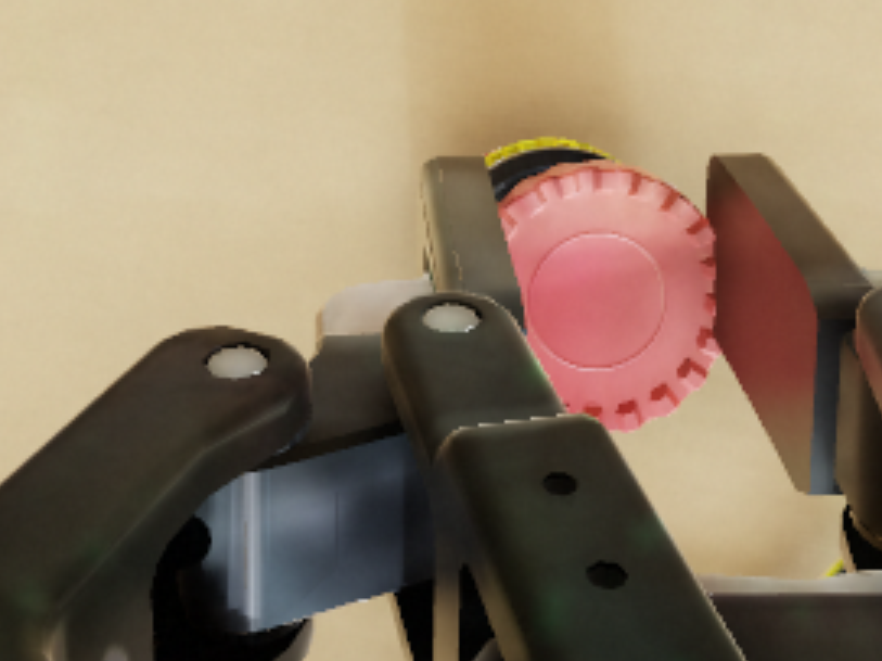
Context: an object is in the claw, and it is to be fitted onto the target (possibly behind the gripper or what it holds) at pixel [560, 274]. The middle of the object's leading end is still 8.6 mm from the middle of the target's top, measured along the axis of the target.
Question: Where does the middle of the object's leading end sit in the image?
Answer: [591, 289]
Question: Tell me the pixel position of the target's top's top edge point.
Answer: [558, 144]
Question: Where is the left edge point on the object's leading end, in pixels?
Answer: [459, 290]
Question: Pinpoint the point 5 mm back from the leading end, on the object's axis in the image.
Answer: [599, 303]
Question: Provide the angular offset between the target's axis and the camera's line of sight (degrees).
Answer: 9°
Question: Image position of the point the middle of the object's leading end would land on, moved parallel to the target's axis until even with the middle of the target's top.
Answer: [580, 285]
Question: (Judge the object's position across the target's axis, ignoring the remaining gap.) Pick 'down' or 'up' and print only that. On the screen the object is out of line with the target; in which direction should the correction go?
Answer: up
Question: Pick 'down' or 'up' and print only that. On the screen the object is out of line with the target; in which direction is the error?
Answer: down
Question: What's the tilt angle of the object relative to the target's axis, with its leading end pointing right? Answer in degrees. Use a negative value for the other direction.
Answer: -1
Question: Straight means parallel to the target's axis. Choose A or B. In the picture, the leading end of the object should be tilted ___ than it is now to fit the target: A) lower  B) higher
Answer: A
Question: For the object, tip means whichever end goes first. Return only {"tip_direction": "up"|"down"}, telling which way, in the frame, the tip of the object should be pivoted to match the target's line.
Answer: {"tip_direction": "down"}
